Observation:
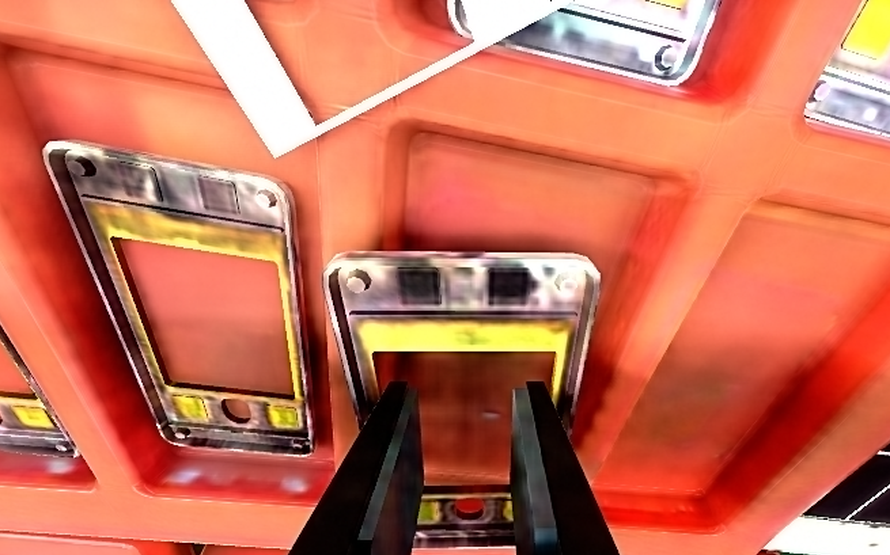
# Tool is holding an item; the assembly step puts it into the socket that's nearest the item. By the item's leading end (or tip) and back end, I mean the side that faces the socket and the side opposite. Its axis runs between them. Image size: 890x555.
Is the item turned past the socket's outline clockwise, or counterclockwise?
counterclockwise

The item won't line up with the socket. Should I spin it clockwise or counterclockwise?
Spin it 9° clockwise.

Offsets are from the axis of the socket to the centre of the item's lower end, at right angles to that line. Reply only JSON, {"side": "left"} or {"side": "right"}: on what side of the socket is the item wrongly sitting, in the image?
{"side": "left"}

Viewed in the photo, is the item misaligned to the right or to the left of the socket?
Left
